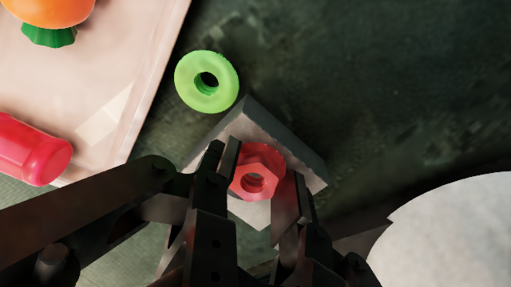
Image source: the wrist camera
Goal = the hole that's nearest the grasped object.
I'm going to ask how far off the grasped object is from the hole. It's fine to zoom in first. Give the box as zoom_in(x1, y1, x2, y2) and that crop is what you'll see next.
zoom_in(180, 80, 330, 230)
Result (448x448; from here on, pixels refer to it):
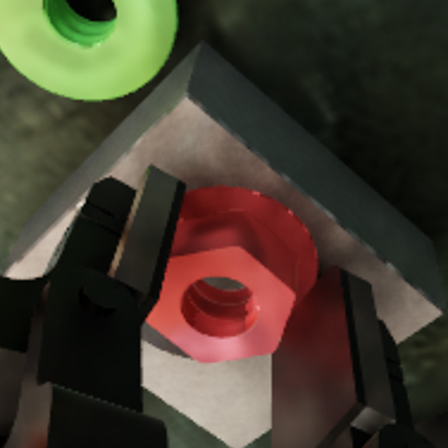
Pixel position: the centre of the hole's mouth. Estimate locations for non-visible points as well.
(204, 284)
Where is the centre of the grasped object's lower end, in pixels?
(226, 262)
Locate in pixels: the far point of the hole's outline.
(192, 359)
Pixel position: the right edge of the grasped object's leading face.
(316, 278)
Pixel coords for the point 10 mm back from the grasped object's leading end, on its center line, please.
(221, 296)
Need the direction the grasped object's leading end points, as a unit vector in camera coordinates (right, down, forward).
[0.09, -0.51, 0.86]
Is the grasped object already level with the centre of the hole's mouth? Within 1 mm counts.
yes
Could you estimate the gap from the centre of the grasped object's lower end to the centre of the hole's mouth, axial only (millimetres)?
1.0
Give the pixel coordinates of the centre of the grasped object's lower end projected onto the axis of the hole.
(204, 287)
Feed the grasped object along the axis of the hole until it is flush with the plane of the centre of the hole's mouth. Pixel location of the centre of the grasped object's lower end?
(226, 259)
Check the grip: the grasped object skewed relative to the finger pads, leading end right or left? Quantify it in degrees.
0°
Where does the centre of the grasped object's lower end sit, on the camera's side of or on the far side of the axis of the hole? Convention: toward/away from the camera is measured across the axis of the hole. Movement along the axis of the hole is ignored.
camera's side
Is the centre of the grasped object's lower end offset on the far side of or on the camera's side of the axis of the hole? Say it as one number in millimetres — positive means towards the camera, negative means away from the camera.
6.7
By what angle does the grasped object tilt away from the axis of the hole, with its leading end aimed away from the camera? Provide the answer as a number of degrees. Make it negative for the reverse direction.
2
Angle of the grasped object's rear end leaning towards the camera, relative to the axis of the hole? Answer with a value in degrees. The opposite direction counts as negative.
2
